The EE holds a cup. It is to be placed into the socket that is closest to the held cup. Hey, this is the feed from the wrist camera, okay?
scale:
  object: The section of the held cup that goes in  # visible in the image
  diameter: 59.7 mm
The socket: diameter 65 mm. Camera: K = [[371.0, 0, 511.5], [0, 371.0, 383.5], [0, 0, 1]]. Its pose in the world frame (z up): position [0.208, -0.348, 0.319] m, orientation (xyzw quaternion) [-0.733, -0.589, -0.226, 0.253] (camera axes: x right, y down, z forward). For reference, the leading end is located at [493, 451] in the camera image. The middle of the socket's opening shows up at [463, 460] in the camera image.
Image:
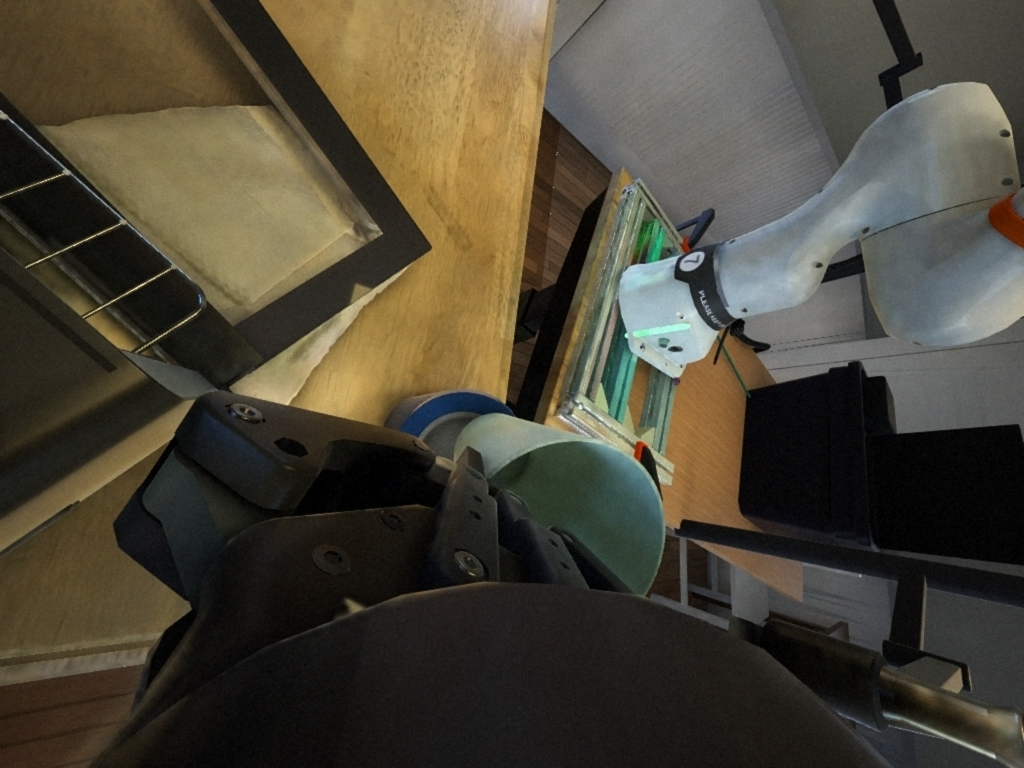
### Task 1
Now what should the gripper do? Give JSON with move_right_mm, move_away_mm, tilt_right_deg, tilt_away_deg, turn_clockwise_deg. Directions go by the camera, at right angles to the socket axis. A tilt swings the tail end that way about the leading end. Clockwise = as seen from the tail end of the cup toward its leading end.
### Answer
{"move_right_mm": -22.2, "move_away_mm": 5.7, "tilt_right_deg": -8, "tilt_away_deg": -3, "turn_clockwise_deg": 0}
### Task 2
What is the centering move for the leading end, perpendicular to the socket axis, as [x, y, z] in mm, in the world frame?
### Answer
[3.7, -18.7, -12.8]
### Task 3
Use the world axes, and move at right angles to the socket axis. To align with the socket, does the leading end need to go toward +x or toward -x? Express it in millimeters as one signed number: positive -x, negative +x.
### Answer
-3.7
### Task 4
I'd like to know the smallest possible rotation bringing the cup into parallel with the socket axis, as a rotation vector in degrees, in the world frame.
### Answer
[7, -2, -2]
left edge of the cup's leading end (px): [454, 458]
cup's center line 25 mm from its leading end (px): [501, 462]
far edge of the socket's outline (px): [468, 503]
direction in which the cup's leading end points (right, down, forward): [-0.26, -0.12, 0.96]
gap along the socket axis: 6.5 mm
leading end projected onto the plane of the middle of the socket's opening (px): [492, 448]
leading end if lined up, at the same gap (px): [462, 463]
